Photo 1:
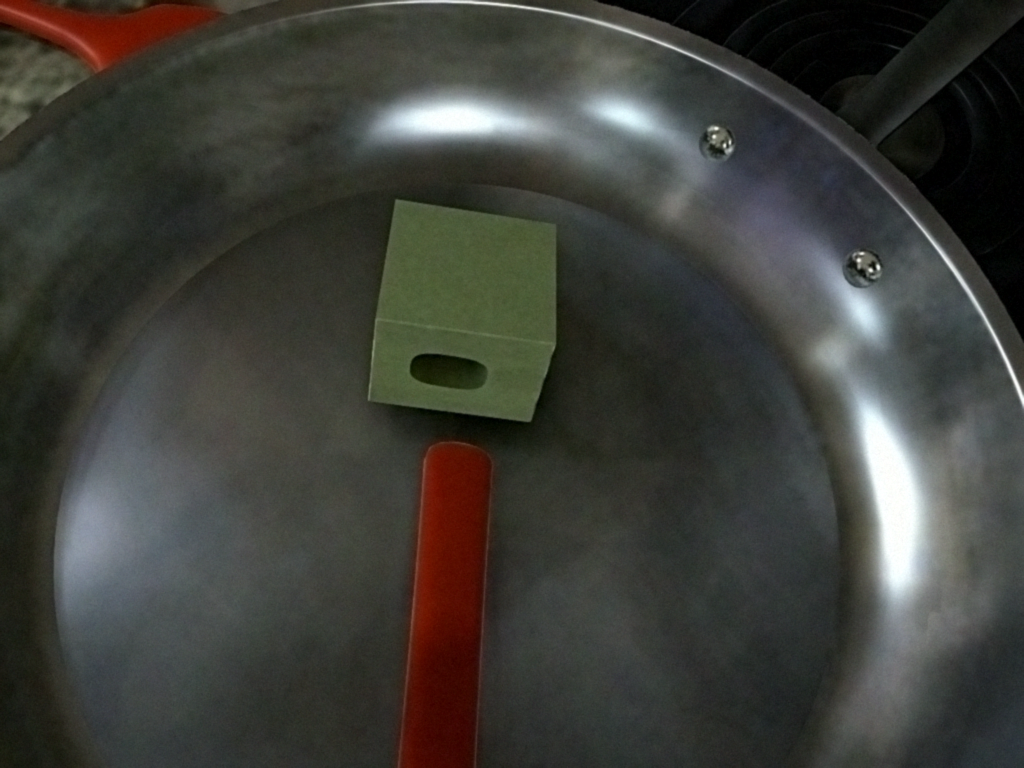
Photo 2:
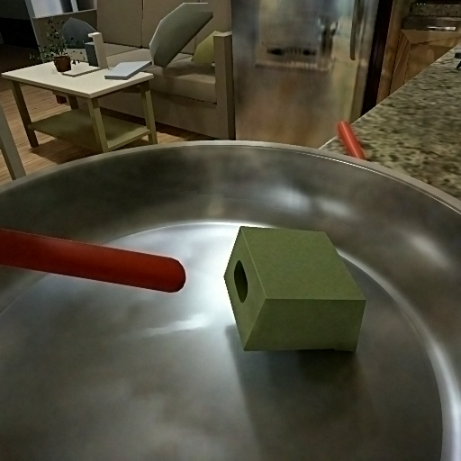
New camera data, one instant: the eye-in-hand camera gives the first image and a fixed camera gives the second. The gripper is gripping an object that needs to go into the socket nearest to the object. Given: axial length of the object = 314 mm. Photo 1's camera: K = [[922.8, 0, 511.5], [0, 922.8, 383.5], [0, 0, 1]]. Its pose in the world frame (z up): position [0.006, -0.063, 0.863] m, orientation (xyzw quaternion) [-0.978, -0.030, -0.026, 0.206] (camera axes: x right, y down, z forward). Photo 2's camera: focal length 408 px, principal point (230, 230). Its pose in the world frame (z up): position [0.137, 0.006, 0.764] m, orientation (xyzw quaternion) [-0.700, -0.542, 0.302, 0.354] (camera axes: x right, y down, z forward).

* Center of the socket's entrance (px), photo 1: (448, 371)
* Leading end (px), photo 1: (459, 448)
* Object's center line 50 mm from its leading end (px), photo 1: (446, 622)
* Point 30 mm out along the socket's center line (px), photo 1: (440, 464)
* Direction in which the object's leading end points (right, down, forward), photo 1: [0.01, -0.66, 0.76]
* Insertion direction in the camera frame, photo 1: [0.03, -0.77, 0.63]
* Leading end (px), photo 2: (183, 277)
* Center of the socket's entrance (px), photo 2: (240, 281)
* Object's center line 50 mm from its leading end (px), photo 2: (59, 256)
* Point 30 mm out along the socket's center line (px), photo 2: (176, 279)
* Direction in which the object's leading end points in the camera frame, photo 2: [0.89, 0.20, 0.40]
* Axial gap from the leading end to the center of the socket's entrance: 2.83 cm
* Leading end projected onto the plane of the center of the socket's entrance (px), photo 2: (245, 278)
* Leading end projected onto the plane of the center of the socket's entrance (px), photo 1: (466, 360)
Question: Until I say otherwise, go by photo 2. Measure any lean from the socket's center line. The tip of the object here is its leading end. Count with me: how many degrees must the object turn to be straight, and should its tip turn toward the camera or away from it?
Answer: 6.5 degrees, toward the camera.
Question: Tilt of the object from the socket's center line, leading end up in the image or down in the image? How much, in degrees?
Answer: Down, 7.4°
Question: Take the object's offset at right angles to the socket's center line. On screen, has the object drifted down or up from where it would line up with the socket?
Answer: Up
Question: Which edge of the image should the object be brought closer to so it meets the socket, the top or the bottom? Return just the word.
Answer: bottom
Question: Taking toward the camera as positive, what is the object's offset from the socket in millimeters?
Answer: 6.8 mm
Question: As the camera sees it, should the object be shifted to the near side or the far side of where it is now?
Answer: the far side
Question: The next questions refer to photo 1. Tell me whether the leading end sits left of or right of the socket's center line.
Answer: Right
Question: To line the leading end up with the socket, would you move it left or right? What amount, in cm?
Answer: Left, 0.44 cm
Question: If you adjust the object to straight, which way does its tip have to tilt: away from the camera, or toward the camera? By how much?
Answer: Toward the camera, 9.8 degrees
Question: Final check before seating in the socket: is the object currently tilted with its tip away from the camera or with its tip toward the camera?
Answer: It is tilted with its tip 9.8° away from the camera.
